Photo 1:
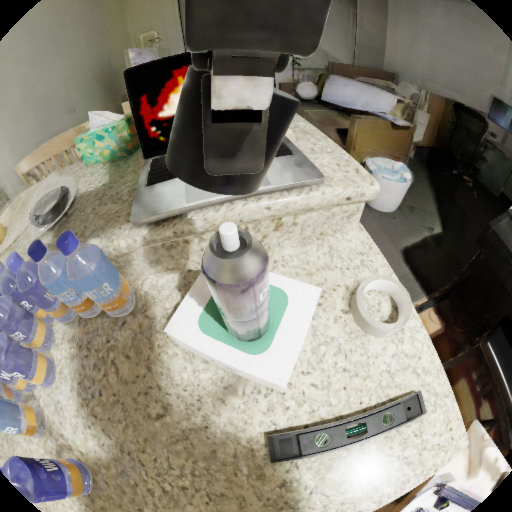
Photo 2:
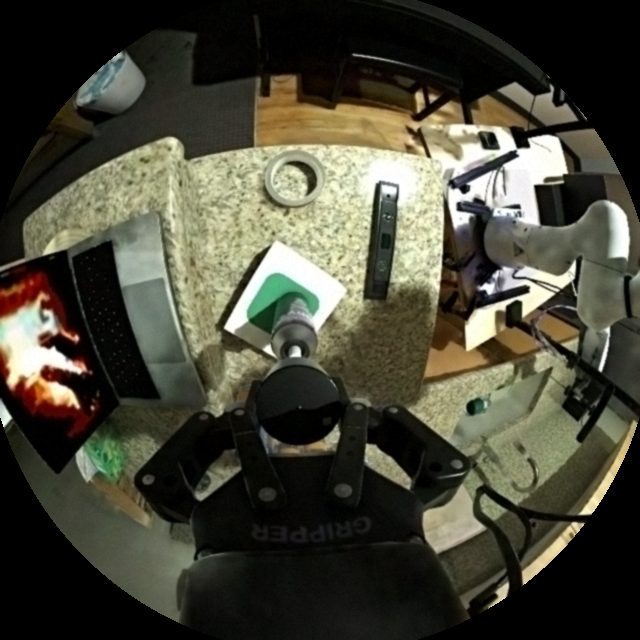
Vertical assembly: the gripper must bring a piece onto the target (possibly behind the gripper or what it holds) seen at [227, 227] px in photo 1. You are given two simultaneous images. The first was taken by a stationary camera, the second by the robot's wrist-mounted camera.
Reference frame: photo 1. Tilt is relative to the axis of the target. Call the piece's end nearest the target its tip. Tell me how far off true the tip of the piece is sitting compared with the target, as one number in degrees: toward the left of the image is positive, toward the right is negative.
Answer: 25°
